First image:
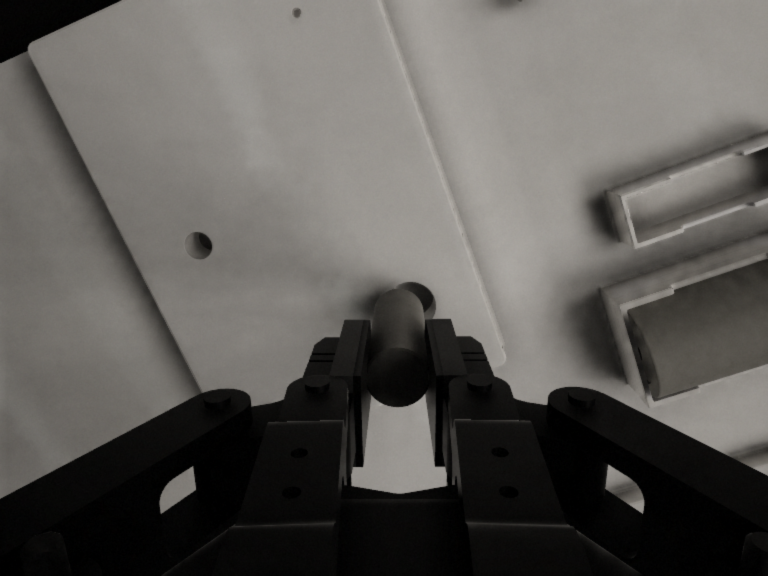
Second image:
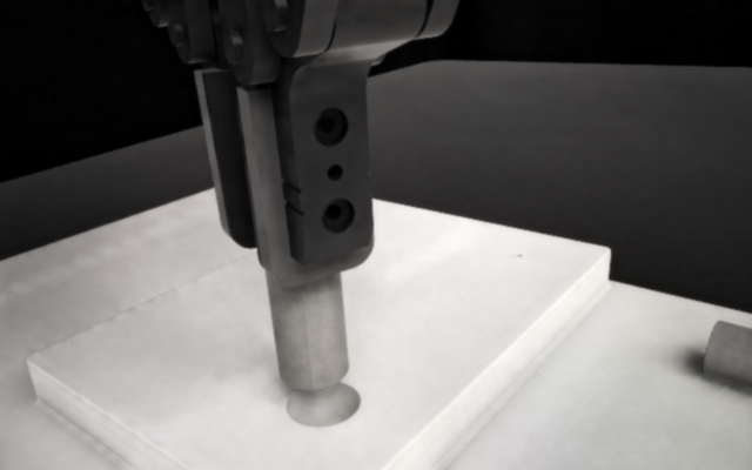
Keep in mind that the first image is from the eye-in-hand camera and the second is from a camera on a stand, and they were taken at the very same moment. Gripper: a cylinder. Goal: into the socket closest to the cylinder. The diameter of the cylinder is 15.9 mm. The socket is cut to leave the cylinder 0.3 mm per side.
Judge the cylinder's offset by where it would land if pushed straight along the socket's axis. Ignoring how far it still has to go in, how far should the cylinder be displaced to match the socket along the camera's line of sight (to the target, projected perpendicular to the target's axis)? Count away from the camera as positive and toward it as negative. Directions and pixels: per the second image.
-3.6 mm
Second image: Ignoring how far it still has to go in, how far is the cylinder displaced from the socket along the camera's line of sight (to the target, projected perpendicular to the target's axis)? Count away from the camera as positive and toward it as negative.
+3.6 mm
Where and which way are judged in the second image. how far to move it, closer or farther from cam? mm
closer, 3.6 mm
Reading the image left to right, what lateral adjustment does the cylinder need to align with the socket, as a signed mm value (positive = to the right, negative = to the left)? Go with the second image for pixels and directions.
+1.3 mm
